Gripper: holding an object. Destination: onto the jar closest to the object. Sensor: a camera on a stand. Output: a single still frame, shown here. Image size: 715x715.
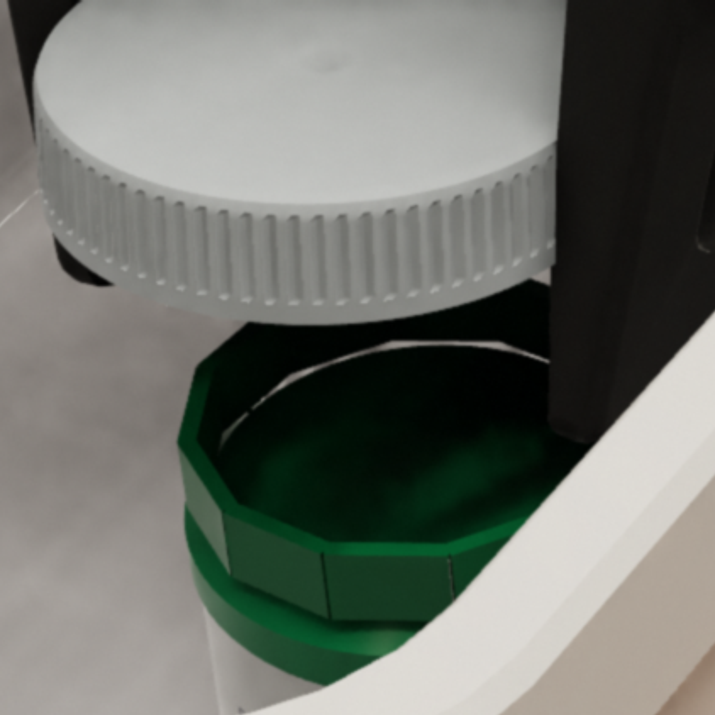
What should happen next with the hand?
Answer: Tilt the object's upper end 4° left and 5° to the near side, pivoting on its leading end. Move the object 4.2 mm right. Then slide it straight on.
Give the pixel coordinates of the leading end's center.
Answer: x=329, y=172
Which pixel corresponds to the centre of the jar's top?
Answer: x=413, y=405
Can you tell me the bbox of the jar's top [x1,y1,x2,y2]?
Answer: [179, 265, 647, 556]
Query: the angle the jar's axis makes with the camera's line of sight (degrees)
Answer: 52
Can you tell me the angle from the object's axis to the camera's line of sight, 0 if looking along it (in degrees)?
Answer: 60
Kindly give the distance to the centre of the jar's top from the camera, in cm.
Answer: 32.9 cm
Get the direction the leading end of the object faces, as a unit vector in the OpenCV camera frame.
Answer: [0.03, 0.81, 0.58]
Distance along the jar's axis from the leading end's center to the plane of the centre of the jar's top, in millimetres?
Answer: 21.4 mm
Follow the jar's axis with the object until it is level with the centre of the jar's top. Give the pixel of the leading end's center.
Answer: x=357, y=410
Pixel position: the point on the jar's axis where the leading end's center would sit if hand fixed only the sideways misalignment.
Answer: x=388, y=168
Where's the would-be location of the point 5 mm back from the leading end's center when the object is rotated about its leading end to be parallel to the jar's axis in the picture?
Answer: x=322, y=114
